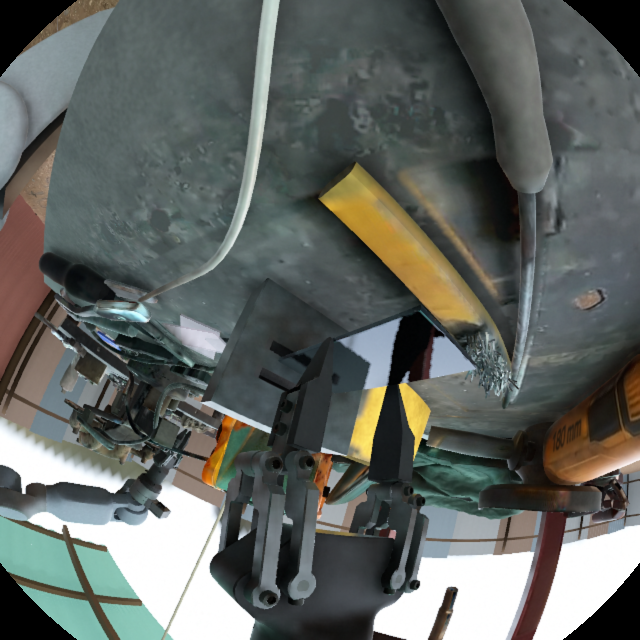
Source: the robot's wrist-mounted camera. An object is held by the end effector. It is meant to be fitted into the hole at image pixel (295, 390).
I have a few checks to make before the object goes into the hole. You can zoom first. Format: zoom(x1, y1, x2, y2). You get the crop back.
zoom(250, 240, 530, 520)
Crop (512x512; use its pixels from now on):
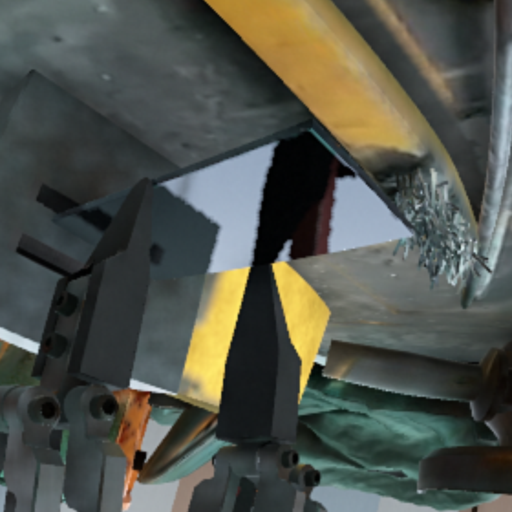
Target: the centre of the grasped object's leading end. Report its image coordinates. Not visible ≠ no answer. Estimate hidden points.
(106, 250)
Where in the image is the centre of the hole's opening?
(83, 274)
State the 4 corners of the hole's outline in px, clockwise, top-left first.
(22, 232), (143, 293), (139, 311), (15, 251)
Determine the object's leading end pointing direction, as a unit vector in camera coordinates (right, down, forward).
[-0.59, 0.28, 0.75]
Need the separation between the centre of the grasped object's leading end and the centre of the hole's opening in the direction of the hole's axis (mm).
0 mm
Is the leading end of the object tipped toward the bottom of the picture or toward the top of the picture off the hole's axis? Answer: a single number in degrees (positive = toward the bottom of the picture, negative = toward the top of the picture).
-1
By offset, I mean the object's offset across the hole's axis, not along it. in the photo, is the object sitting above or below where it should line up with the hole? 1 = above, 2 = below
1
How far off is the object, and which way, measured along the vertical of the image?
7 mm toward the top
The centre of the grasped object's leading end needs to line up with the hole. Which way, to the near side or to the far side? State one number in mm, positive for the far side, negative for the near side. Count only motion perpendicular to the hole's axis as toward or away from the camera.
-12
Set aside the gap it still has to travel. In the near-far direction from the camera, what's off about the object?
It's too far from the camera.
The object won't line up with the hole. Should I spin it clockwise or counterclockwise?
Spin it 2° counterclockwise.
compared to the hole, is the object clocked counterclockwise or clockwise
clockwise
